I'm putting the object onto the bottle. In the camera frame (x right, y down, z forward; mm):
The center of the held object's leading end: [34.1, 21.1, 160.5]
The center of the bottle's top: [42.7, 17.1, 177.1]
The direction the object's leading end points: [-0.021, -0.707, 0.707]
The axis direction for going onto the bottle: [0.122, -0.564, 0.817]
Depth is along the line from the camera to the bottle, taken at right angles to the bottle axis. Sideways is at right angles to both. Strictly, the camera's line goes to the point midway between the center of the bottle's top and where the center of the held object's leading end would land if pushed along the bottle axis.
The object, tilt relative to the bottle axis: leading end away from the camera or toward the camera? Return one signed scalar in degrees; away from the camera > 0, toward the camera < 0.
-12
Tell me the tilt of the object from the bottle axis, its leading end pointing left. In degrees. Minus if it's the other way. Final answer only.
6
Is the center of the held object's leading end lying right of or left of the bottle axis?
Left
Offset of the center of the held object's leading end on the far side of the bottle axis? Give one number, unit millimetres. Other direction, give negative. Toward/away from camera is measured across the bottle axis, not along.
-7
